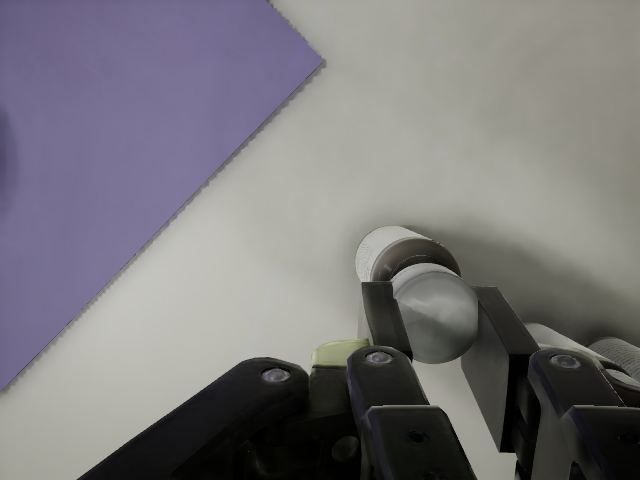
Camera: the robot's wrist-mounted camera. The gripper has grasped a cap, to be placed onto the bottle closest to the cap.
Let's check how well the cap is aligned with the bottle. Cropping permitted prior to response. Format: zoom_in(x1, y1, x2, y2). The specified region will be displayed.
zoom_in(320, 210, 490, 380)
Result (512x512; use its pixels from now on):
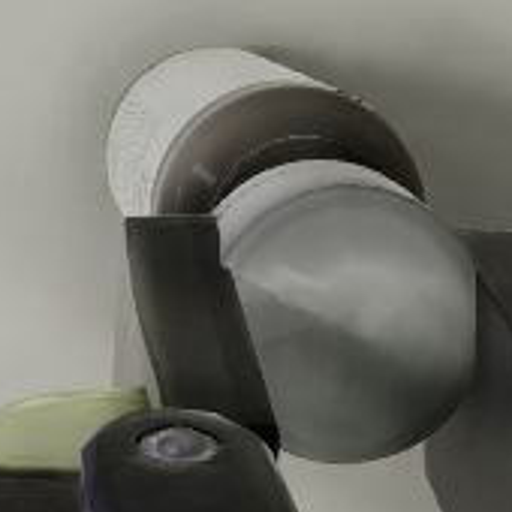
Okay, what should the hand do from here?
Move the cap 0.9 mm right and 3.3 mm up in the image. Then guide it straight on.
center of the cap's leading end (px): (316, 292)
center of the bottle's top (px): (311, 238)
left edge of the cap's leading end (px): (182, 293)
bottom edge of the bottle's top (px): (310, 334)
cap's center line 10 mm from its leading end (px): (340, 318)
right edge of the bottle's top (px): (408, 237)
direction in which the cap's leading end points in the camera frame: [-0.04, -0.10, 0.99]
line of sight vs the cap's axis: 14.9 degrees
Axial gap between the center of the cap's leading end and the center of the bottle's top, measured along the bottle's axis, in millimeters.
Hard to tell from nearly end-on: about 0 to 11 mm. A look from the side would help.
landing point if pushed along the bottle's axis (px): (300, 277)
